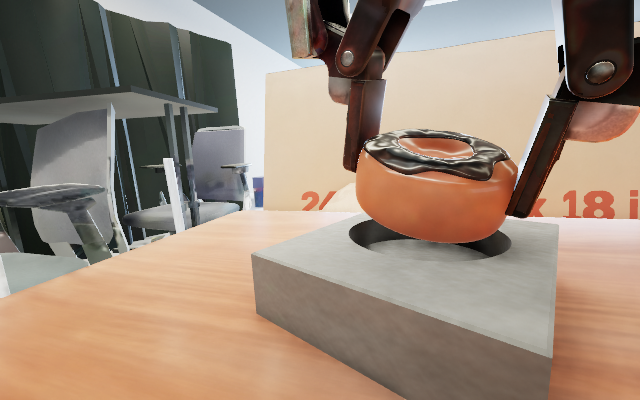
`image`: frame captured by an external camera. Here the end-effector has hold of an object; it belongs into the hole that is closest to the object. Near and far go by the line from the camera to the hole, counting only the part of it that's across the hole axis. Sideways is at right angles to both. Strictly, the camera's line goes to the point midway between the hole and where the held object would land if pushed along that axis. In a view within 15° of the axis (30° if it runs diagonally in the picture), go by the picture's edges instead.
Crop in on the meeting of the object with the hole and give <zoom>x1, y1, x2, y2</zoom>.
<zoom>260, 70, 580, 390</zoom>
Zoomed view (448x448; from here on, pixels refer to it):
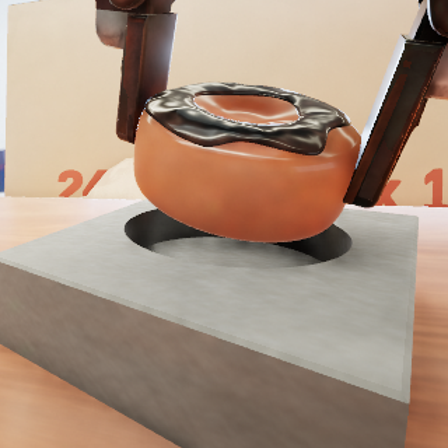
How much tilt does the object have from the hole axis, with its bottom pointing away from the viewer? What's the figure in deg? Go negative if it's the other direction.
17
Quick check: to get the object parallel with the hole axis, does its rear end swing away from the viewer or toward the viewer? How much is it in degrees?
Away, 17°
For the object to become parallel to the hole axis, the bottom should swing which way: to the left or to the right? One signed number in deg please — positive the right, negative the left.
10
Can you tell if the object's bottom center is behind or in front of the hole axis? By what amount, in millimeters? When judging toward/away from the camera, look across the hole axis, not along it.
Behind, 0.1 mm
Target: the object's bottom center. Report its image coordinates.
[228, 186]
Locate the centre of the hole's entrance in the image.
[227, 227]
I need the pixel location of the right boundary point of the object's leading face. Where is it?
[333, 205]
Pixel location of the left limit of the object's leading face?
[136, 170]
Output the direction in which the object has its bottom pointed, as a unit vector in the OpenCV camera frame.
[-0.03, 0.87, 0.49]
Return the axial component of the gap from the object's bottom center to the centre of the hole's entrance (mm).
13.1 mm
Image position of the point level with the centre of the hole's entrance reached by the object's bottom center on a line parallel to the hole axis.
[227, 227]
